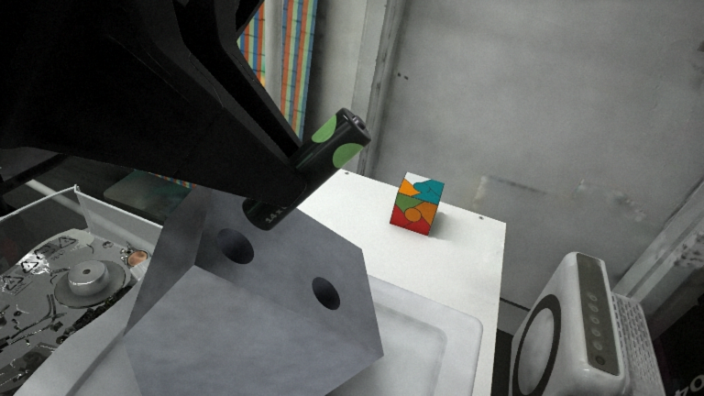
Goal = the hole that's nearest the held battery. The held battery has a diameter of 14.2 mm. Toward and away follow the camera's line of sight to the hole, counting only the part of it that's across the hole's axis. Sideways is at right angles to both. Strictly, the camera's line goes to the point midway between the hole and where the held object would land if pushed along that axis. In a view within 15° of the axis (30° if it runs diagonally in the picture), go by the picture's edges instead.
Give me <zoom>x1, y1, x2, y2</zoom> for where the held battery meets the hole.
<zoom>160, 60, 370, 270</zoom>
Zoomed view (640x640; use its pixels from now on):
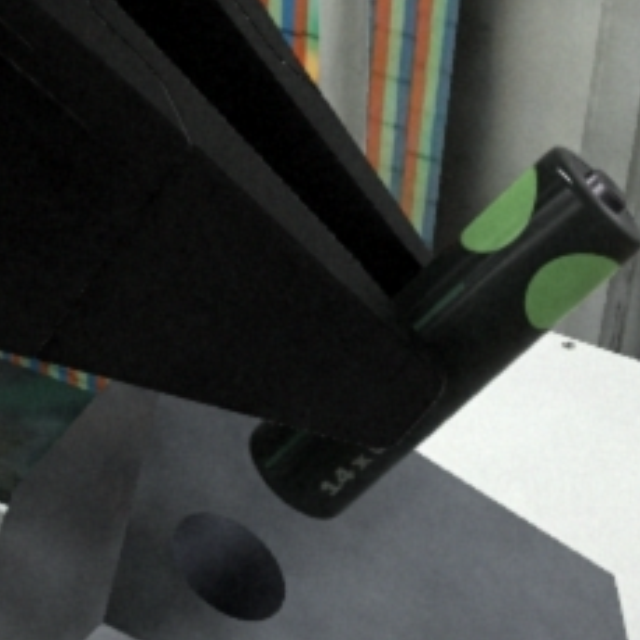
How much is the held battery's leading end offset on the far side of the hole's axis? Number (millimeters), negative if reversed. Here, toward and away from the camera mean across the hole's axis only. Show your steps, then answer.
Leading end at [294, 474], hole at [230, 565]
Gap along the axis ≈ 8.5 mm
Pushed straight in, it lands at [251, 517]
Its miss has a component of 49.8 px away from the camera
Scale that way ≈ 5.23 px/mm
Offset = 49.8 / 5.23 = 9.5 mm
Final answer: 9.5
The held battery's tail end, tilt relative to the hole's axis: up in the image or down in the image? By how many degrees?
2° down
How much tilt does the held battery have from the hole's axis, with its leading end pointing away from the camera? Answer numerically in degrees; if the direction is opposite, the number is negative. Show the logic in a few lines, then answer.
Leading end at [294, 474]
50 mm back along its center line: [606, 189]
If it were straight, that would be at [591, 179]
The difference has a component of 4.8 px away from the camera
At about 2.25 px/mm, that's 4.8 / 2.25 = 2.1 mm
Its tail end leans asin(2.1 / 50) = 2° that way, so its leading end points toward the camera
Final answer: -2
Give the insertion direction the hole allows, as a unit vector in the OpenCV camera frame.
[-0.69, 0.62, 0.36]
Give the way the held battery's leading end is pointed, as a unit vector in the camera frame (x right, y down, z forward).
[-0.73, 0.61, 0.32]
